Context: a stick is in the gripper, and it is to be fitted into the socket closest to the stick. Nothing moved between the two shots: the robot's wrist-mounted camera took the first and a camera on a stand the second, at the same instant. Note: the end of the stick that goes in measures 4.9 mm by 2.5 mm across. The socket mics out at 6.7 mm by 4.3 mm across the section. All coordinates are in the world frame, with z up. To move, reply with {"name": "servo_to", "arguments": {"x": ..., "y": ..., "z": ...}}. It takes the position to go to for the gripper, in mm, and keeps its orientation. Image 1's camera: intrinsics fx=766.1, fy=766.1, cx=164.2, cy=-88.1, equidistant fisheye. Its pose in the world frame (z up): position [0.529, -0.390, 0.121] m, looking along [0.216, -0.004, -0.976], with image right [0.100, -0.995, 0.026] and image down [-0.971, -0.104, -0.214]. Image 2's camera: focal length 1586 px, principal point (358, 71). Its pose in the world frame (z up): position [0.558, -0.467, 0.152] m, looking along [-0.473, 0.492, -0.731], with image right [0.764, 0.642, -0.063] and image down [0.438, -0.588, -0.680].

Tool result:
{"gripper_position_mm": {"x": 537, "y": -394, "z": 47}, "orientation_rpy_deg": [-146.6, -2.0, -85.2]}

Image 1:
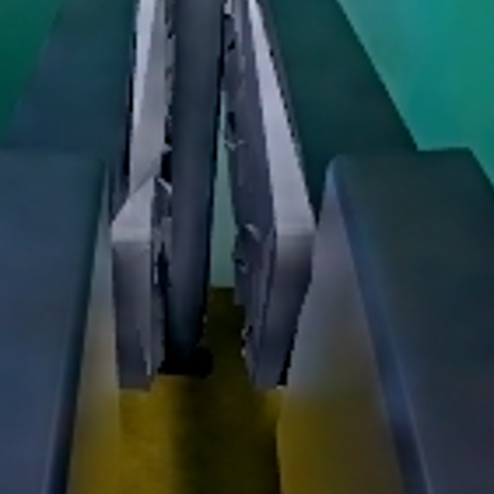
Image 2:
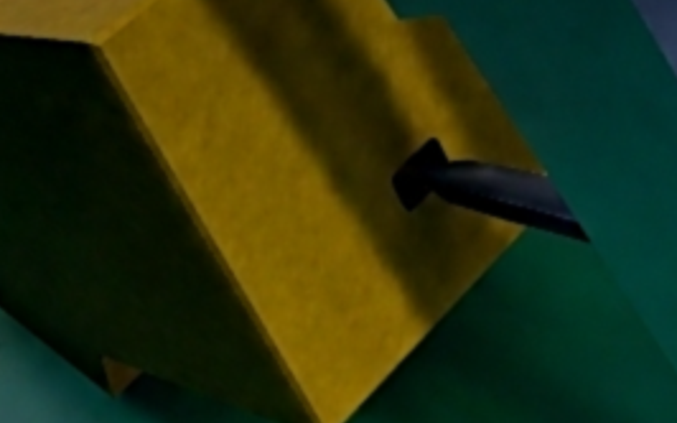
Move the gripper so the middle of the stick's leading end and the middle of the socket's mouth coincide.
{"name": "servo_to", "arguments": {"x": 537, "y": -394, "z": 47}}
